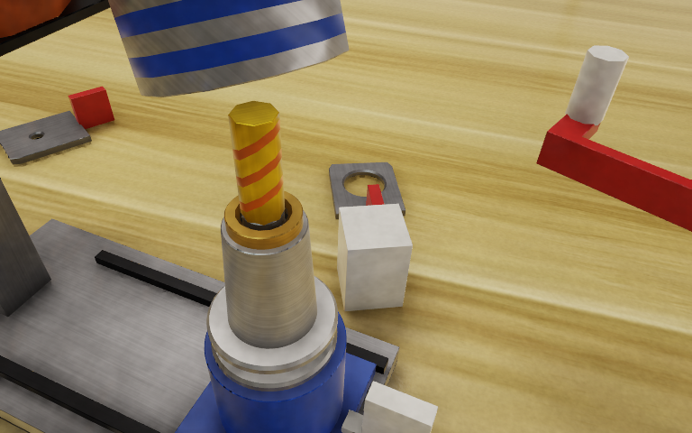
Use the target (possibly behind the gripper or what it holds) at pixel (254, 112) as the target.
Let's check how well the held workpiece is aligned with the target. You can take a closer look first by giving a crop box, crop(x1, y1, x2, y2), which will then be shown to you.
crop(40, 0, 360, 320)
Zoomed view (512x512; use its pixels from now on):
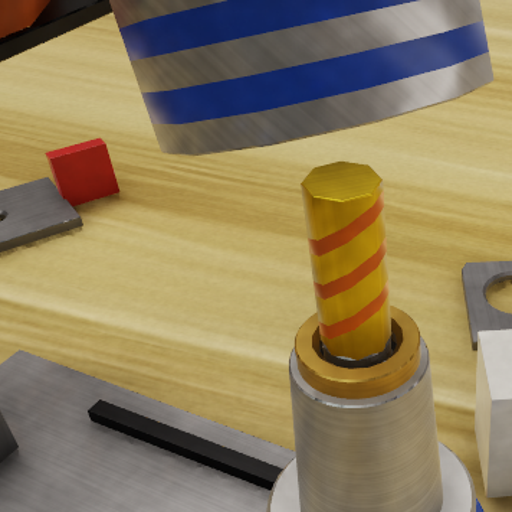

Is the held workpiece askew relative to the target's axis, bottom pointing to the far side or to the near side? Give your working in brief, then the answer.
If it were straight, the held workpiece would be seen about 65° from end-on
It's seen about 84° from end-on
Its rear end leans 84 - 65 = 19° to the far side, so its bottom points to the near side
Answer: near side

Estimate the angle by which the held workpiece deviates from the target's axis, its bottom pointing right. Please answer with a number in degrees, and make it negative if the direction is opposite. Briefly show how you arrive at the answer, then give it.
Bottom at (331, 112)
10 mm back along its center line: (312, 38)
If it were straight, that would be at (325, 42)
The difference has a component of 12.3 px left
At about 7.45 px/mm, that's 12.3 / 7.45 = 1.7 mm
Its rear end leans asin(1.7 / 10) = 10° that way, so its bottom points right
Answer: 10

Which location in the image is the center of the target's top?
(342, 180)

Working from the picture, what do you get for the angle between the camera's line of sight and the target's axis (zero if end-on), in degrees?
60°

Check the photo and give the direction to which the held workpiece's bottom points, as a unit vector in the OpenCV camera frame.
[0.19, 0.90, 0.39]

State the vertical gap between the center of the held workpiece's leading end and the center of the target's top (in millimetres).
10.9 mm

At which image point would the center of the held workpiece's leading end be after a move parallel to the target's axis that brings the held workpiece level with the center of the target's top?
(338, 180)
